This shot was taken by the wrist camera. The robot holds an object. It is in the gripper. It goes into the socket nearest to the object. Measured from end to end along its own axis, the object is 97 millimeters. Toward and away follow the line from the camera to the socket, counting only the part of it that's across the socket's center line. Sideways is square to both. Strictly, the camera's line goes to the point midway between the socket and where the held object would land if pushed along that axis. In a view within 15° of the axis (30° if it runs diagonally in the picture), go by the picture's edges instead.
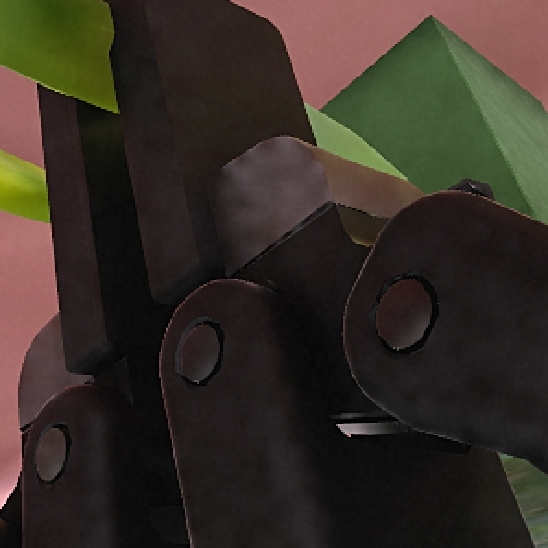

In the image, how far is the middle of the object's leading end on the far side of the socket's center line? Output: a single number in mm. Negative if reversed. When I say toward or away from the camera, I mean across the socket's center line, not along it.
-1.7
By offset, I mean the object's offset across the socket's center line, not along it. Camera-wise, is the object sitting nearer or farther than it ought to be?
nearer
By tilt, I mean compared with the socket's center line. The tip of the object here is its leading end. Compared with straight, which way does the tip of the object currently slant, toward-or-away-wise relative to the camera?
Away from the camera
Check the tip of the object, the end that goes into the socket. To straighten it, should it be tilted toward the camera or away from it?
Toward the camera
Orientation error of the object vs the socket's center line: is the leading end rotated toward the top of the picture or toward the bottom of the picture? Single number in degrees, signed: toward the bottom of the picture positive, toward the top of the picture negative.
-4
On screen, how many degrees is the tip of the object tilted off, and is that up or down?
4°, up
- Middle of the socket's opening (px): (463, 214)
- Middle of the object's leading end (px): (406, 182)
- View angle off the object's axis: 38°
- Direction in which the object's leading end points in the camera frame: [0.62, 0.26, 0.74]
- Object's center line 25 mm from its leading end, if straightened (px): (296, 121)
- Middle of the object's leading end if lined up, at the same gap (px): (398, 178)
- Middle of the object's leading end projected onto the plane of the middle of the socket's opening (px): (470, 217)
